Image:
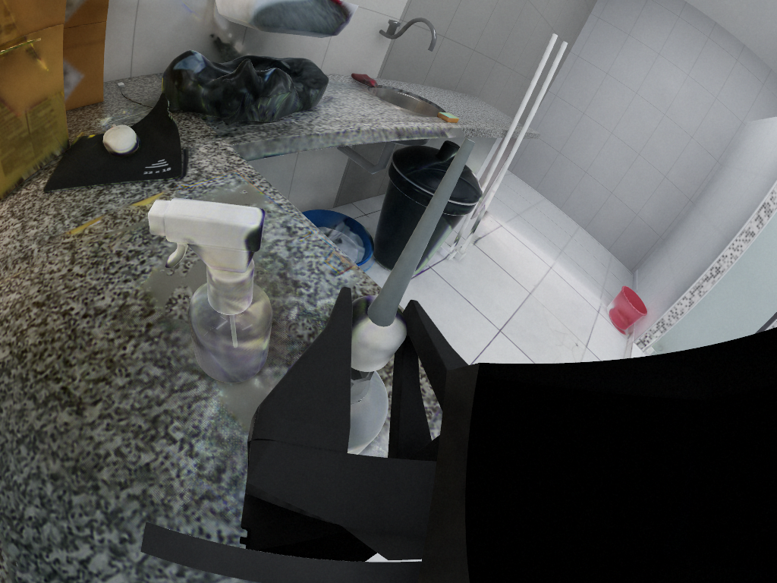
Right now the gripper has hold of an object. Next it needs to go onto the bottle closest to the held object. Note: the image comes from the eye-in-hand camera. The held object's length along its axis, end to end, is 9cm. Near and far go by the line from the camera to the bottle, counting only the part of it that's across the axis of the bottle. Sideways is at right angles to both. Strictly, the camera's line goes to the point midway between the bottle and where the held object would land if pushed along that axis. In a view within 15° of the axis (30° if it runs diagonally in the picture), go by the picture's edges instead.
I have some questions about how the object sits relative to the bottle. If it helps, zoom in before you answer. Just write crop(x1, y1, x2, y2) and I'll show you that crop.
crop(310, 190, 560, 440)
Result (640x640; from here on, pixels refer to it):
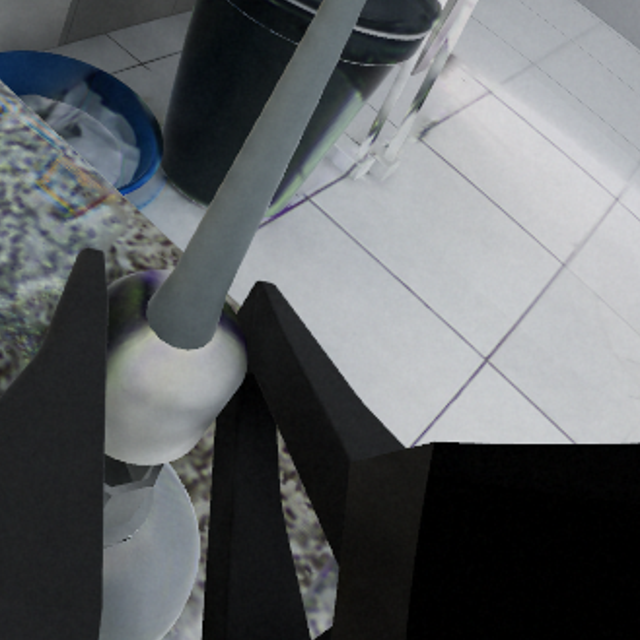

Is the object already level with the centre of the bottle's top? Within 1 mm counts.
no

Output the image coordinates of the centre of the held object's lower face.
(136, 397)

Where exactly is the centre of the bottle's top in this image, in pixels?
(112, 441)

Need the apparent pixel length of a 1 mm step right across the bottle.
6.0

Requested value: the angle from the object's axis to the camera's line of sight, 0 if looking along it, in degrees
34

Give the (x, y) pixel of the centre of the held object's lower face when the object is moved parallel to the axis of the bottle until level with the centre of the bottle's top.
(125, 417)

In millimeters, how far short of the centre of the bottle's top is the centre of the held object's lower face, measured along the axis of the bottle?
6.4 mm

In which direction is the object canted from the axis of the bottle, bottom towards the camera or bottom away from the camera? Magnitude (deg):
3° away

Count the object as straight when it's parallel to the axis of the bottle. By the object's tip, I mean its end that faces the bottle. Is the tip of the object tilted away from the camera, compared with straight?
Yes

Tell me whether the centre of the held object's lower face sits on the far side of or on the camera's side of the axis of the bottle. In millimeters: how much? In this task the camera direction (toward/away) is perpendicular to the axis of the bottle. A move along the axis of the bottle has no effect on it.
5.8 mm to the far side

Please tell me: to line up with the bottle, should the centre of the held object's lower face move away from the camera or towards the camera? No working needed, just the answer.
towards

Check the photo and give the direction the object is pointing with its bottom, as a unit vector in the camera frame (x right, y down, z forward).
[-0.34, 0.61, 0.72]

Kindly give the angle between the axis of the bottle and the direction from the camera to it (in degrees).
34

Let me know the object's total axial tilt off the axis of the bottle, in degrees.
4
